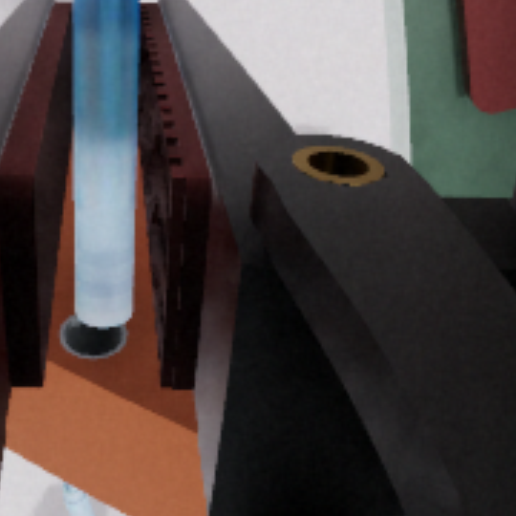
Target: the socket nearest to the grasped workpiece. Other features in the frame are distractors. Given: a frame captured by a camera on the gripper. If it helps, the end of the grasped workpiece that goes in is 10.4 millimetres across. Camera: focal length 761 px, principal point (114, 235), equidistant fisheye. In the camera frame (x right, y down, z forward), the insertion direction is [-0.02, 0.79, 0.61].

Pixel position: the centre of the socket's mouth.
(93, 334)
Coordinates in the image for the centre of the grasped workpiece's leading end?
(103, 312)
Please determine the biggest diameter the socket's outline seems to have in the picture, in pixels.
59
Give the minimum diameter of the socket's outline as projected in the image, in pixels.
42
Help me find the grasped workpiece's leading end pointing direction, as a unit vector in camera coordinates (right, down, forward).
[-0.01, 0.90, 0.44]
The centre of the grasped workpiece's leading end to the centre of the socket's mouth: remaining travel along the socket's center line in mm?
9.5 mm
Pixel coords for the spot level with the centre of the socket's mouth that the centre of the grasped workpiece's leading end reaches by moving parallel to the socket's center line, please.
(103, 347)
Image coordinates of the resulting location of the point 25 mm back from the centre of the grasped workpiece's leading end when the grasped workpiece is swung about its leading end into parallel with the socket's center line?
(105, 203)
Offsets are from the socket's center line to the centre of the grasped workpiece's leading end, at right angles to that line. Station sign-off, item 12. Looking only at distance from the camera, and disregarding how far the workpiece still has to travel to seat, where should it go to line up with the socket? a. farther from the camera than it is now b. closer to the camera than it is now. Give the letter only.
a
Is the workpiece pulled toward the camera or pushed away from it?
pulled
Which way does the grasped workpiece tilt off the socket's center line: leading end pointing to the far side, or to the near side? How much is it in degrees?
12 degrees to the near side
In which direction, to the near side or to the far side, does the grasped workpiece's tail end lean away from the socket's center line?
Far side
